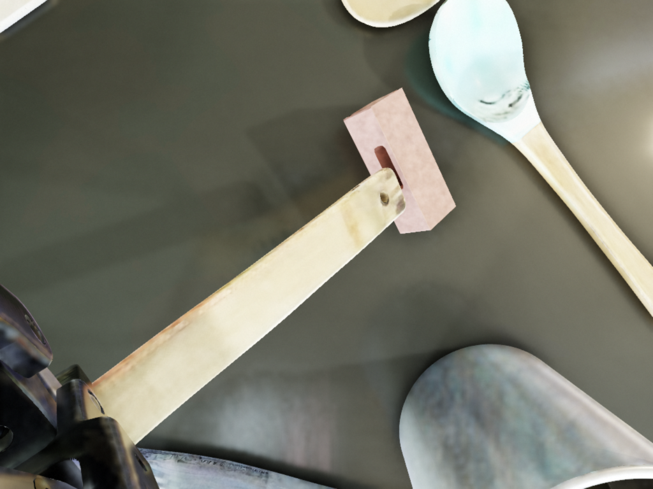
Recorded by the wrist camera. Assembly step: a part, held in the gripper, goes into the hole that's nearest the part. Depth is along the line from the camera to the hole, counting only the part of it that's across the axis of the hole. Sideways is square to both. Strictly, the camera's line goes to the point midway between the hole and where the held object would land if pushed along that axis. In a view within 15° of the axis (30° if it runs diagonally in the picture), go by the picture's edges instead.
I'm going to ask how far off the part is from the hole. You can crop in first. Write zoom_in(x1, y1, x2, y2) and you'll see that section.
zoom_in(230, 100, 490, 360)
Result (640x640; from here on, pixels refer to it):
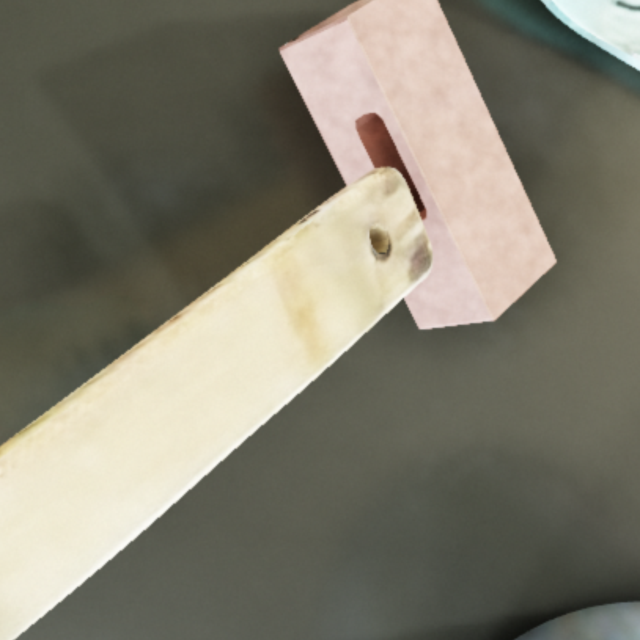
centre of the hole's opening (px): (391, 169)
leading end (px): (410, 214)
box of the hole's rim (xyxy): [350, 109, 431, 226]
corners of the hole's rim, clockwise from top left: (350, 119), (377, 109), (431, 220), (403, 226)
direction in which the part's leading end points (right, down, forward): [0.58, -0.47, 0.67]
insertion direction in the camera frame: [0.66, -0.53, 0.53]
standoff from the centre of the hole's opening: 9.2 mm
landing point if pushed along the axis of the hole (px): (435, 194)
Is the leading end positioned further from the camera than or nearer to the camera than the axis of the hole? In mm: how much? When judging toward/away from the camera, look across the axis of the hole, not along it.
nearer, 6.0 mm
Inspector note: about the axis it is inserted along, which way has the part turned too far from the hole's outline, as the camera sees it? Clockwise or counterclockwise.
clockwise
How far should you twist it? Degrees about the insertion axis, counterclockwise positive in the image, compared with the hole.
+3
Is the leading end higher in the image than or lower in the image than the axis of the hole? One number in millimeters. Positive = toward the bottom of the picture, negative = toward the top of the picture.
+10.1
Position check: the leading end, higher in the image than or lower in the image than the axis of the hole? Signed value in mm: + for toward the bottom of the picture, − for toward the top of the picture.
+10.1
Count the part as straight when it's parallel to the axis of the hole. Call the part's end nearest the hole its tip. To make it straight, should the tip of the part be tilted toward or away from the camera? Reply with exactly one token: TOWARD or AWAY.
TOWARD
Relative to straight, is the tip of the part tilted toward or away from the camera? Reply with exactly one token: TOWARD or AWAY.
AWAY
